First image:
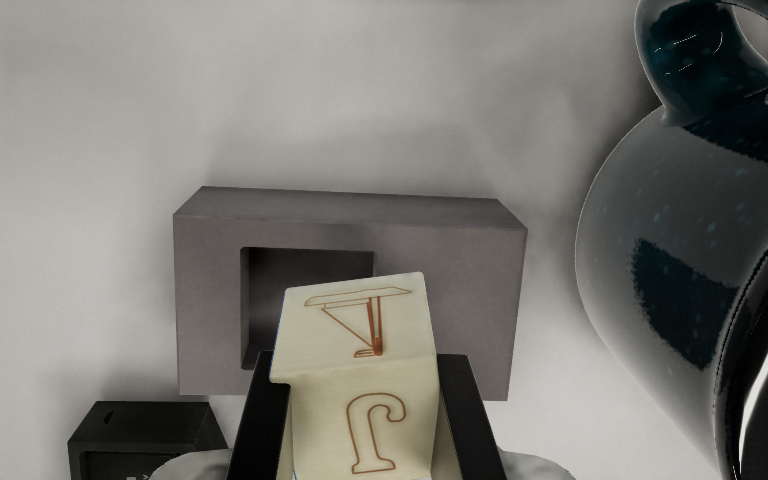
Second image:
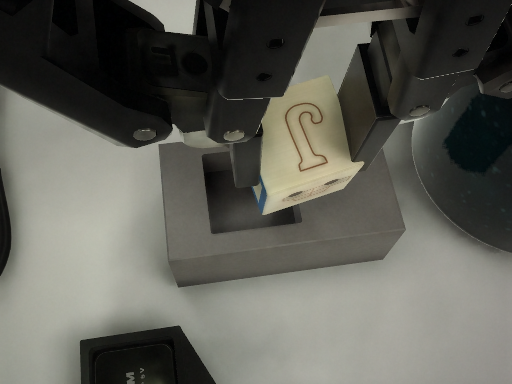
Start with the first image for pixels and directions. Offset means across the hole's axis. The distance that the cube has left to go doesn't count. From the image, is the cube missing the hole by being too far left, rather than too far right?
No

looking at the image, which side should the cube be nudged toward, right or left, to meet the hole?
left

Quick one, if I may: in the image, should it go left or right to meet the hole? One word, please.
left

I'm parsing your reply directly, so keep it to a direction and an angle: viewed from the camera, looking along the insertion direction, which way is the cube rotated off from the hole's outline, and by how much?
counterclockwise 11.0°

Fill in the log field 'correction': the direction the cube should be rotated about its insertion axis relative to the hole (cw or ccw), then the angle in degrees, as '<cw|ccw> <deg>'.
cw 11.0

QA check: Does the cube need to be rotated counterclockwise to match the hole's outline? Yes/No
No

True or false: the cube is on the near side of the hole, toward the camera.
True

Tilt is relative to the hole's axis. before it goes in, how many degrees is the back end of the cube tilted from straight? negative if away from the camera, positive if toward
-12.0°

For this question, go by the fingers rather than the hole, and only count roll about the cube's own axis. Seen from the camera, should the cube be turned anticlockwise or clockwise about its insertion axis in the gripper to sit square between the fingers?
Clockwise

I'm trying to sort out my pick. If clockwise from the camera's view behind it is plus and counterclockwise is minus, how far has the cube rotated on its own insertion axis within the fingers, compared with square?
-10.4°

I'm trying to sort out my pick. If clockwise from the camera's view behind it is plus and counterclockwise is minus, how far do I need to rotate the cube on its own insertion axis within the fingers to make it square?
10.4°
